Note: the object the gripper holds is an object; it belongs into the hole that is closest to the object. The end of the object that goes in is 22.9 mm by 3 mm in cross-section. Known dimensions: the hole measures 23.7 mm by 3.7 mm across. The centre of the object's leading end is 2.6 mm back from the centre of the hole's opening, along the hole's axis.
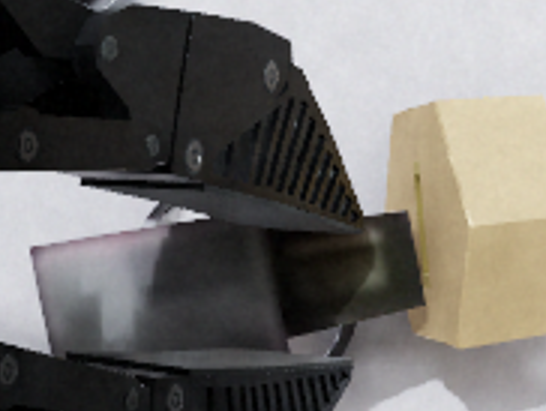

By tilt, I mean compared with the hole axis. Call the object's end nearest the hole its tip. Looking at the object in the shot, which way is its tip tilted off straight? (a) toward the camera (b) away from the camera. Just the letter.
b
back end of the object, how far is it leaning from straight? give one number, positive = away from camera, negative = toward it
-7°
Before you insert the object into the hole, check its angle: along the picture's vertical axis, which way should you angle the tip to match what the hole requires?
Down
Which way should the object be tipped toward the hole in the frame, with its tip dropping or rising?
dropping
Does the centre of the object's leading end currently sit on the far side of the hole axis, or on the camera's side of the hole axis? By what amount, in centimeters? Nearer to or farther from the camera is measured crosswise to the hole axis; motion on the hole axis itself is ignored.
Hard to tell from this view: somewhere between 0.60 cm to the camera's side and 0.40 cm to the far side. A closer look or another angle would help.
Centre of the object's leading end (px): (417, 257)
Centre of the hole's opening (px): (421, 224)
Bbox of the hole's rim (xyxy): [414, 174, 428, 275]
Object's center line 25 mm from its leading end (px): (316, 277)
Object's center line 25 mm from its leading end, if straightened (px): (312, 270)
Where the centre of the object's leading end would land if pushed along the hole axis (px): (427, 256)
